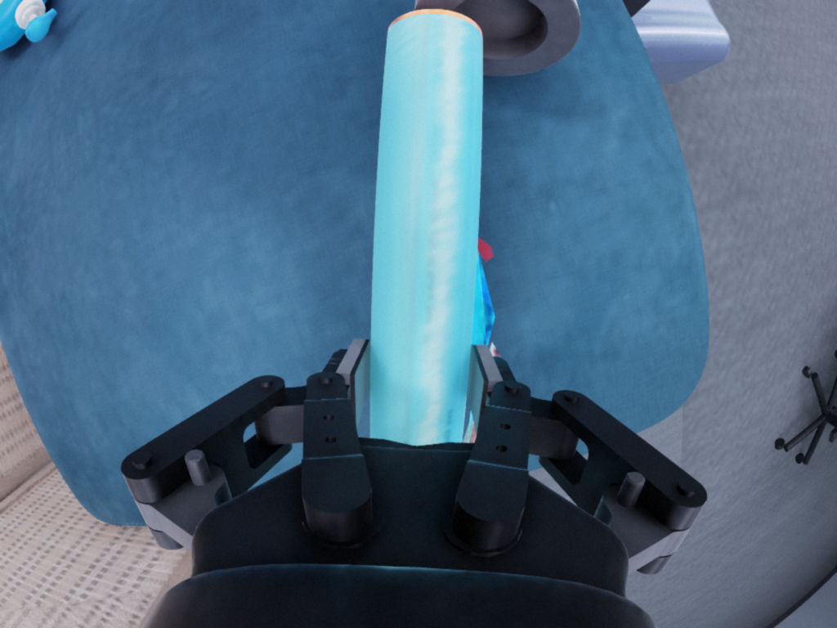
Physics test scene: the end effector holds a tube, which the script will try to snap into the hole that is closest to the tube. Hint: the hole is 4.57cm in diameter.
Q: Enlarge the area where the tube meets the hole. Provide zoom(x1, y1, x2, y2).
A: zoom(180, 0, 680, 500)
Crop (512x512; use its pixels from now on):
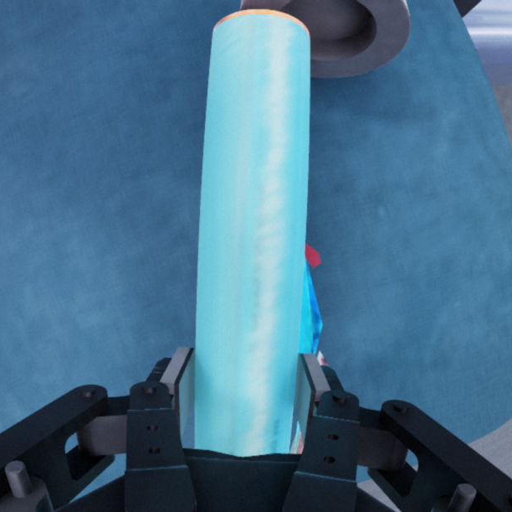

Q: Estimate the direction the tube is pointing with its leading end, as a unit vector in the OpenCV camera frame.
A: [0.05, -0.98, -0.17]

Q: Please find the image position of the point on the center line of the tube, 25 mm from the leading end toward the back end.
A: (259,82)

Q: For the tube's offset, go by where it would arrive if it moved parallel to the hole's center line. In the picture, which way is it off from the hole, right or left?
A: left

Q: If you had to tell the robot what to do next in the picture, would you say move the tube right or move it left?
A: I'd say move it right.

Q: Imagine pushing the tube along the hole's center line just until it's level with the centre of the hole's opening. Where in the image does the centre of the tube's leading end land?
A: (261,25)

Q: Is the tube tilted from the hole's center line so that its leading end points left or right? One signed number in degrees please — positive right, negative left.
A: 1

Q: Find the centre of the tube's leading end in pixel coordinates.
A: (261,35)

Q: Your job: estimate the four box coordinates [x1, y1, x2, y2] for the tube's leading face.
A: [213, 8, 309, 57]

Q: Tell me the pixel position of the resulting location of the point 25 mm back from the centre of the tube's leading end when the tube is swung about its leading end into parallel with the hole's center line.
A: (259,76)

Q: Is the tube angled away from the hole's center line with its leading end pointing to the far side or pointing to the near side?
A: Near side
